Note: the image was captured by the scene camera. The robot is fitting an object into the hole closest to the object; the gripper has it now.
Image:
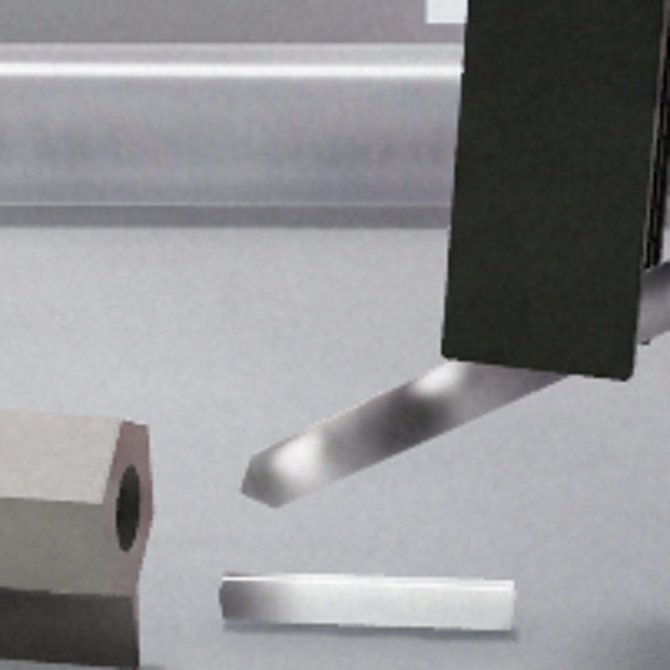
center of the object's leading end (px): (241, 491)
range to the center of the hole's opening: 62.9 cm

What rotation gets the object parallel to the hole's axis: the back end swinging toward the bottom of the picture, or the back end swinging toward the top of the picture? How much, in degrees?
27 deg down

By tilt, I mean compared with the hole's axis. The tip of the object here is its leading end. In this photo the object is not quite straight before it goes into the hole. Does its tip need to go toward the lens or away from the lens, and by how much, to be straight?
Toward the lens, 5°

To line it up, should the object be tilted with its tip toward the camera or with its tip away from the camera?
Tilt it 5° with its tip toward the camera.

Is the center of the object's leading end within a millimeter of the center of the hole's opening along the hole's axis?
no
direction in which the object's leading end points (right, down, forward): [-0.86, 0.41, 0.31]
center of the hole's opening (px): (128, 508)
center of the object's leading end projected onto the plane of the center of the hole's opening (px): (133, 484)
